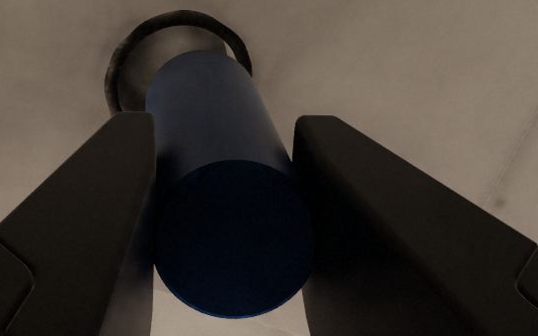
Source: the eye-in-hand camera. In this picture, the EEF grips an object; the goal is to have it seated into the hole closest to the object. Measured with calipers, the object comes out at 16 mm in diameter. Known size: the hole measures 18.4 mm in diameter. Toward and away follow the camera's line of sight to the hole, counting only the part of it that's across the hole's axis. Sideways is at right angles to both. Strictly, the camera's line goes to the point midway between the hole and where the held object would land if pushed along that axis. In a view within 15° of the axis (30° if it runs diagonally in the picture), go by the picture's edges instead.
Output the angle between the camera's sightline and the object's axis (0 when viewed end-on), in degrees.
16°
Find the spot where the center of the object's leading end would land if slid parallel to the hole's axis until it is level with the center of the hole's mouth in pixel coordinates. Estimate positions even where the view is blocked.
[190, 86]
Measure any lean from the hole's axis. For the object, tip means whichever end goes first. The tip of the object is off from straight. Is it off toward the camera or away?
away
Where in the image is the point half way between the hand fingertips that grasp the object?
[209, 158]
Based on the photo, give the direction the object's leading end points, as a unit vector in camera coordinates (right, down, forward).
[0.03, -0.18, 0.98]
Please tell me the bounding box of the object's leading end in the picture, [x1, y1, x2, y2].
[145, 49, 257, 157]
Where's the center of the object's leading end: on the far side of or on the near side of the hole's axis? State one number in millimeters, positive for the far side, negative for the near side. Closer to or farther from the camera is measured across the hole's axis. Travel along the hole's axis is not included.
1.1
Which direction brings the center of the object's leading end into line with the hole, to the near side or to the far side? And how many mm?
near side, 1.1 mm
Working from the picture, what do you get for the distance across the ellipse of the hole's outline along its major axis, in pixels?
126 px
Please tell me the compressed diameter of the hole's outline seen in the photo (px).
114 px
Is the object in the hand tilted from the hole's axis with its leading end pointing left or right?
right
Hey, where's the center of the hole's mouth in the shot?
[179, 85]
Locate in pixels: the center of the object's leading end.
[201, 104]
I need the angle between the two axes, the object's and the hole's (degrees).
12°
